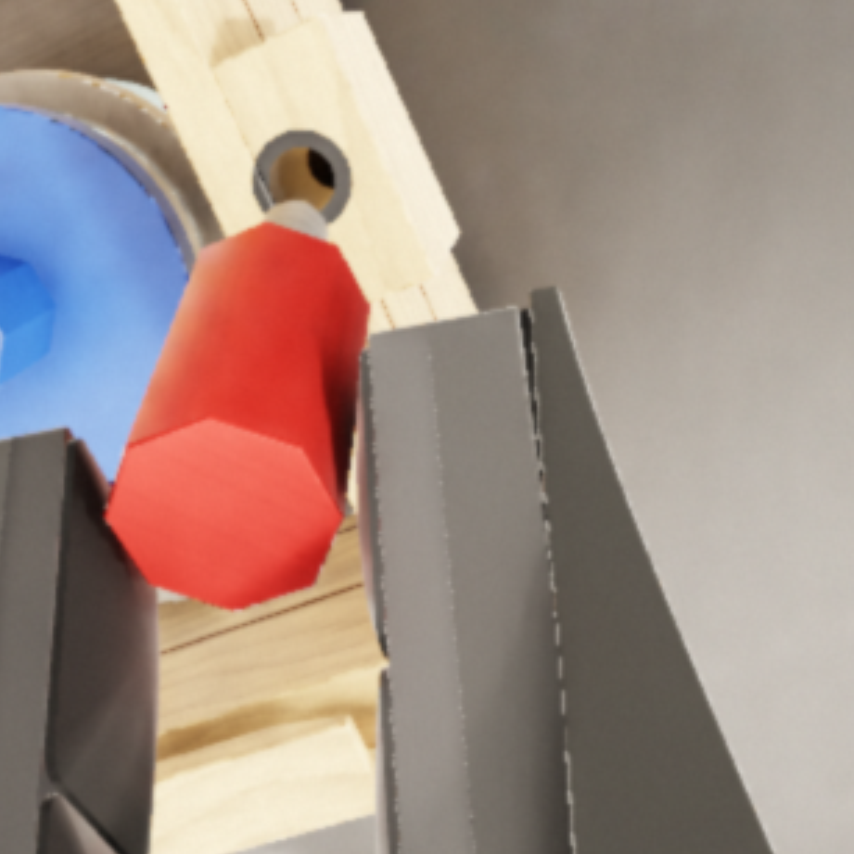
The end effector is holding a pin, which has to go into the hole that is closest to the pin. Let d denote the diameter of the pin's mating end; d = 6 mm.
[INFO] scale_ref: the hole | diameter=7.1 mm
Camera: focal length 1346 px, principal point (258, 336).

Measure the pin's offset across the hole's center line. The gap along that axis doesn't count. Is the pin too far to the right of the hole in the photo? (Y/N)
Y
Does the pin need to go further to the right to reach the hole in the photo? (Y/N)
N
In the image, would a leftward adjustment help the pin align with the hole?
Yes
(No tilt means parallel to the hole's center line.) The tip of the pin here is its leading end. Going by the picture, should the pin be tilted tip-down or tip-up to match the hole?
tip-down
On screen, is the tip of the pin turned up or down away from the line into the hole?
up
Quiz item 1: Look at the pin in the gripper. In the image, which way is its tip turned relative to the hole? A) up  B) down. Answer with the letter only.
A
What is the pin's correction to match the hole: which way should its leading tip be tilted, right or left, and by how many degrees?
Right, 6 degrees
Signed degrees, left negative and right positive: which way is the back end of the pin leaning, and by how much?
+6°
